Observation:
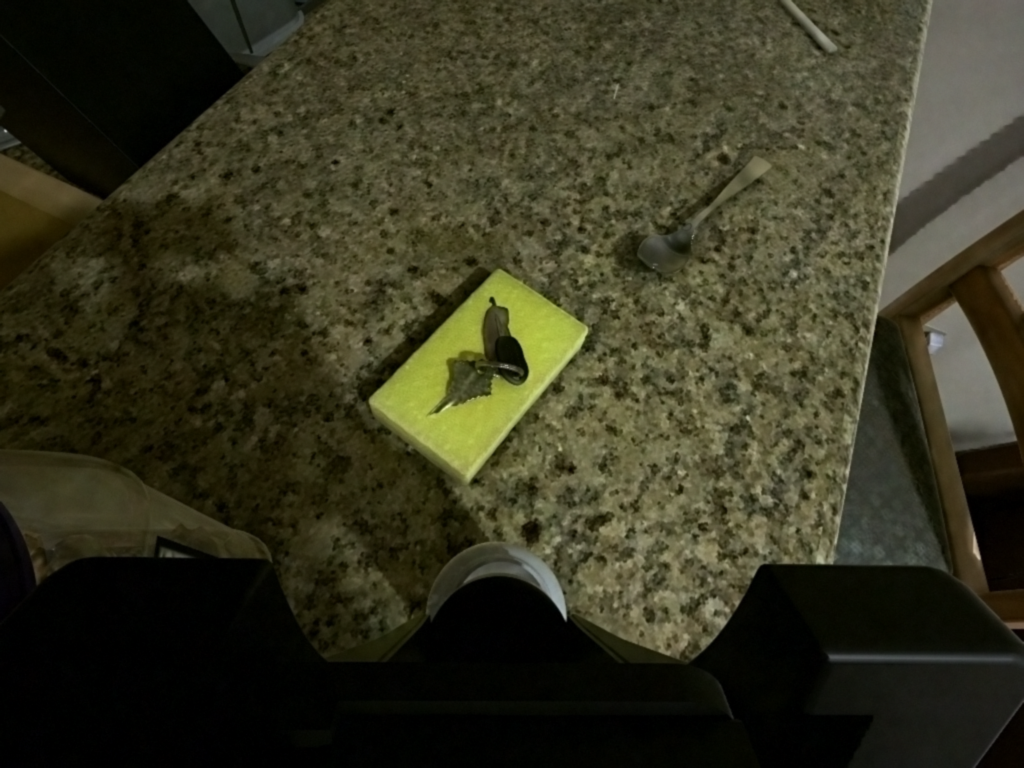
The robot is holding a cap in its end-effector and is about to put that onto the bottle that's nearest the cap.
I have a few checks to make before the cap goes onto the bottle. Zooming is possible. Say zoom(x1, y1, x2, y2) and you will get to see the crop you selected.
zoom(340, 428, 680, 768)
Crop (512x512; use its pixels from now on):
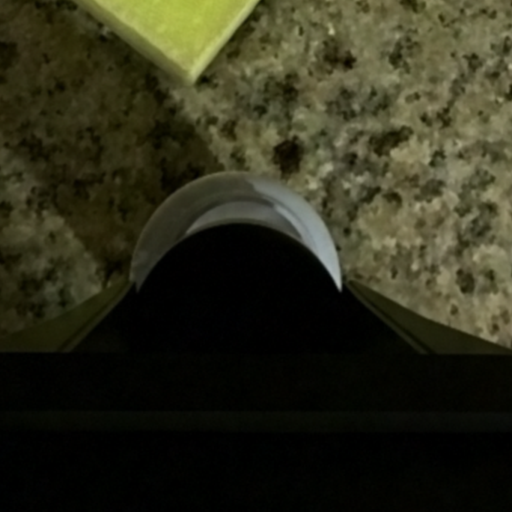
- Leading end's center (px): (239,326)
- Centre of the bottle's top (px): (242,273)
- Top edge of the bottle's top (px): (243,194)
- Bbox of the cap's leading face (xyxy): [135, 217, 342, 442]
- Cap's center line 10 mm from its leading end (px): (238,338)
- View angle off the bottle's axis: 4.9 degrees
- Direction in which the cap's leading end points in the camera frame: [-0.02, 0.24, 0.97]
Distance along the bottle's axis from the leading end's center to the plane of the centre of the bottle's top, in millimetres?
Hard to tell from nearly end-on: roughly 0 to 20 mm. A look from the side would settle it.
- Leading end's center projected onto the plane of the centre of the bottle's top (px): (236,326)
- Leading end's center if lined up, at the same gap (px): (245,271)
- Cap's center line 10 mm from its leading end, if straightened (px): (242,326)
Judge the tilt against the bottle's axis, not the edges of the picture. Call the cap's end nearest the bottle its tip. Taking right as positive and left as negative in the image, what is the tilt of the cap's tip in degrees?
3.6°
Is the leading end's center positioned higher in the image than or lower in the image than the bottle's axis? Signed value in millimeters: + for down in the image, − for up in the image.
9.9
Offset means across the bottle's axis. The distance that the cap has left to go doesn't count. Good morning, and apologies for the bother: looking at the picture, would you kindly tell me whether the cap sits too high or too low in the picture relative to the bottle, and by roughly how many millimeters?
Too low, by 9.9 mm
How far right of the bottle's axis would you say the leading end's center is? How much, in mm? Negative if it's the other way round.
-1.2
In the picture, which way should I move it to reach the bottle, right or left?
right
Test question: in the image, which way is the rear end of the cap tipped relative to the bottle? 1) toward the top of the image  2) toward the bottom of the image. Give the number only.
2
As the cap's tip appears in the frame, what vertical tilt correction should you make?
Tip tilted down
